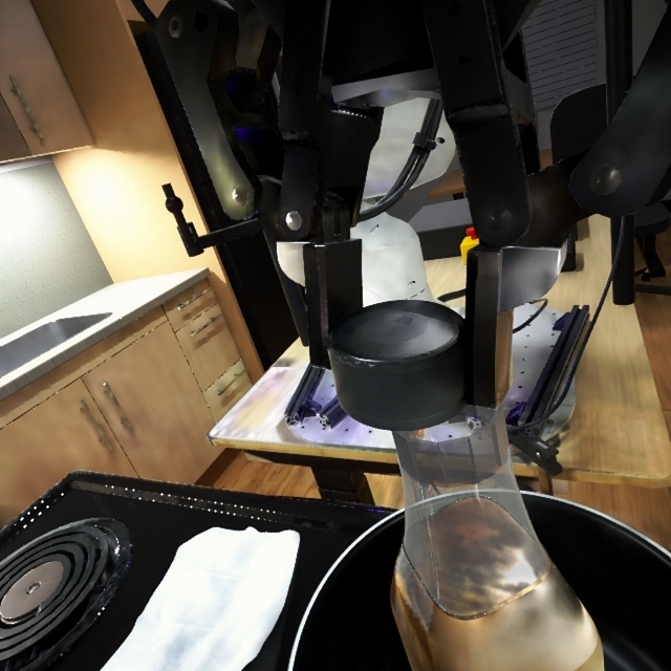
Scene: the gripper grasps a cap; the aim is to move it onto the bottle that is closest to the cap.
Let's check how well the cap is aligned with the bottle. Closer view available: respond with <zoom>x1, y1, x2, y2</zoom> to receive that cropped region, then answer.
<zoom>230, 310, 510, 590</zoom>
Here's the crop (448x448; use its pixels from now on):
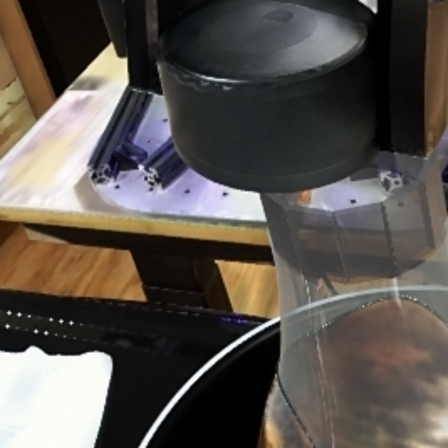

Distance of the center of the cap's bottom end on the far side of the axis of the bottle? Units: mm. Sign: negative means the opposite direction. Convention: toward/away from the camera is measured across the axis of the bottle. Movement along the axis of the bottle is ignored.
-6

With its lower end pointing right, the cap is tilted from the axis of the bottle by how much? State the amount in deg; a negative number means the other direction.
-6

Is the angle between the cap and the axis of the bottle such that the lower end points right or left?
left

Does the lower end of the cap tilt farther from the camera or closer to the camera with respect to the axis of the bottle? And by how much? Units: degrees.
2° farther

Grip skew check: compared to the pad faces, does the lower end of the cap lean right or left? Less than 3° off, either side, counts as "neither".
neither
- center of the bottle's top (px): (341, 155)
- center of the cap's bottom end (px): (277, 123)
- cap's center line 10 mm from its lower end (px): (271, 75)
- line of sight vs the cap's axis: 56°
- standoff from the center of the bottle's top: 14 mm
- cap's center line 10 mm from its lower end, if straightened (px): (265, 75)
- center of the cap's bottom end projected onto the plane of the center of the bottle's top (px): (293, 185)
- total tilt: 6°
